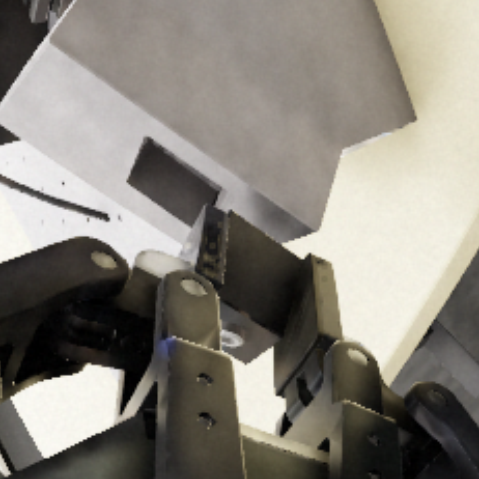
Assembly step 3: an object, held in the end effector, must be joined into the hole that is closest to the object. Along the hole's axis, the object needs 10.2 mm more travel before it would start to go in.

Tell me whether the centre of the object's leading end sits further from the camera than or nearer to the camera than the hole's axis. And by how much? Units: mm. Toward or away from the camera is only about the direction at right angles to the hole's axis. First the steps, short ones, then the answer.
Leading end at x=250, y=254, hole at x=176, y=189
Gap along the axis ≈ 10.2 mm
Pushed straight in, it lands at x=261, y=223
Its miss has a component of 0.0 px further from the camera
Scale that way ≈ 1.7 px/mm
Offset = 0.0 / 1.7 = 0.0 mm
Answer: 0.0 mm

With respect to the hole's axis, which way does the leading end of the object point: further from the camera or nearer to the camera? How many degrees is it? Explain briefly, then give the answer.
If it were straight, the object would be seen about 64° from end-on
It's seen about 58° from end-on
Its back end leans 64 - 58 = 6° nearer to the camera, so its leading end points further from the camera
Answer: further, 6°

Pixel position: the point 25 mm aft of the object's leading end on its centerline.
x=226, y=331

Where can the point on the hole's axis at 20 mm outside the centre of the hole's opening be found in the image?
x=150, y=248
